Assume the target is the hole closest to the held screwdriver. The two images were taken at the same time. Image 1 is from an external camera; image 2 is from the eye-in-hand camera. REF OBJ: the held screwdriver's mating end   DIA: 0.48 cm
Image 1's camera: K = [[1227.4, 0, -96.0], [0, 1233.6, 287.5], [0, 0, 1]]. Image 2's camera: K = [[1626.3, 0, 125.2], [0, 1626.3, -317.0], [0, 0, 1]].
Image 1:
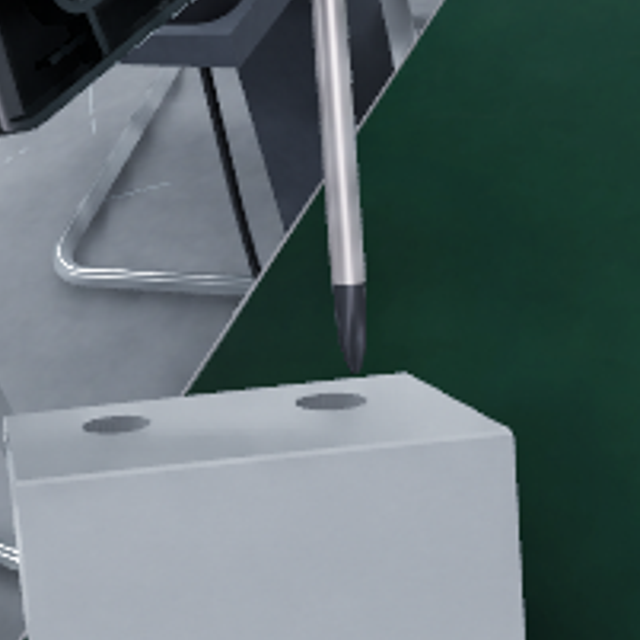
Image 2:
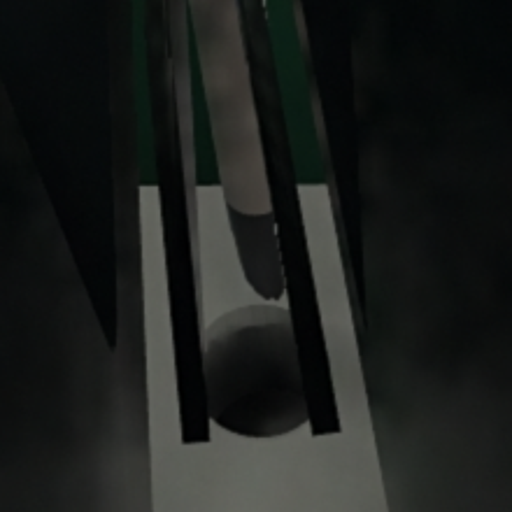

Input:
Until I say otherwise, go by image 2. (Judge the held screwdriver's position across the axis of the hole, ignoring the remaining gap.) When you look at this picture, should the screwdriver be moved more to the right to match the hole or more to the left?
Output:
left
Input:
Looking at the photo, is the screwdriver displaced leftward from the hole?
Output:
No
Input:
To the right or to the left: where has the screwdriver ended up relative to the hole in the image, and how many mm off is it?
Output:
To the right, 1.7 mm
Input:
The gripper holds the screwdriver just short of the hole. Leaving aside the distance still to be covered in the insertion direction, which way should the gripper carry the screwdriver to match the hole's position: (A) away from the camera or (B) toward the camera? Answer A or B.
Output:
B
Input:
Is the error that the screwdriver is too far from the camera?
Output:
Yes
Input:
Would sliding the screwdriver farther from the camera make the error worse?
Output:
Yes
